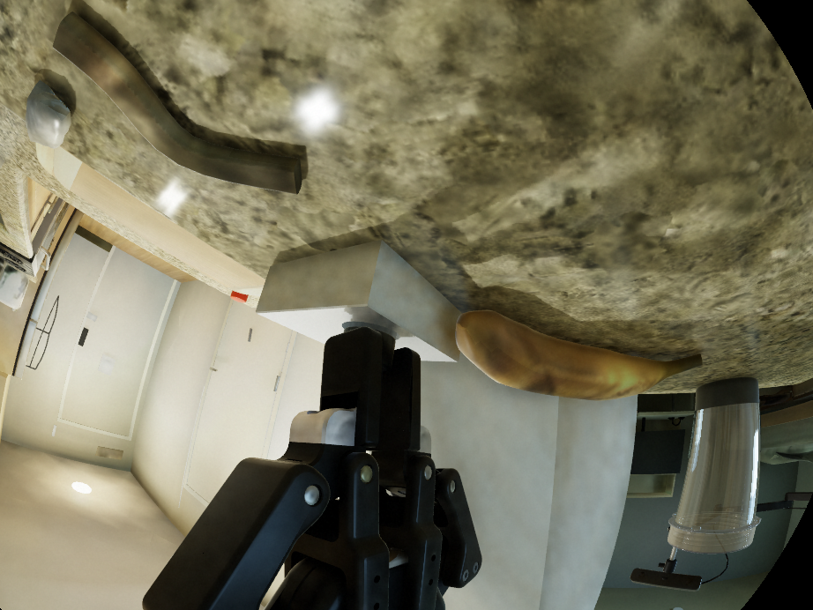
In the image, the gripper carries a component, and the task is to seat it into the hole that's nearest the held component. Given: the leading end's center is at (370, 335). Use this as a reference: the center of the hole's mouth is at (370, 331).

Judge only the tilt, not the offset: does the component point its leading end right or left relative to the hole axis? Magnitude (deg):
0 deg
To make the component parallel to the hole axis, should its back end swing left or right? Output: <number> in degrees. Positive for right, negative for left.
0
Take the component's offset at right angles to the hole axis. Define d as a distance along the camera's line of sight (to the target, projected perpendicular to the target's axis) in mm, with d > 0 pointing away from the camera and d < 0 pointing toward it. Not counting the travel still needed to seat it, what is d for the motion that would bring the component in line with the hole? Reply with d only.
7.6
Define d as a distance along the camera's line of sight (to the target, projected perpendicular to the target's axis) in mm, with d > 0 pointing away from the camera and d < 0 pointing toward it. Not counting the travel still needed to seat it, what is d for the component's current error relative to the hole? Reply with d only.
-7.6
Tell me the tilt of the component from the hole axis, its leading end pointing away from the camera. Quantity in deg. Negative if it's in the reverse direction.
0
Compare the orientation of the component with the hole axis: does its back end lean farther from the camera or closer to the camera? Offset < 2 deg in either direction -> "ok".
ok
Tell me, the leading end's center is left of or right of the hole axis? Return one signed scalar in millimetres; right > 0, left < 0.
0.0
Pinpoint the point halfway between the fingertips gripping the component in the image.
(374, 345)
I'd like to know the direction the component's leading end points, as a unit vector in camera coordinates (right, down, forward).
[0.20, -0.92, 0.34]
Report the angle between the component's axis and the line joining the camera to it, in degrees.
76
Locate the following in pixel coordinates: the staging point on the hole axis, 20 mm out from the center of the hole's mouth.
(360, 380)
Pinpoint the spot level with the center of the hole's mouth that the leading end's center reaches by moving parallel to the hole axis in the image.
(371, 326)
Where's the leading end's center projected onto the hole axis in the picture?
(369, 339)
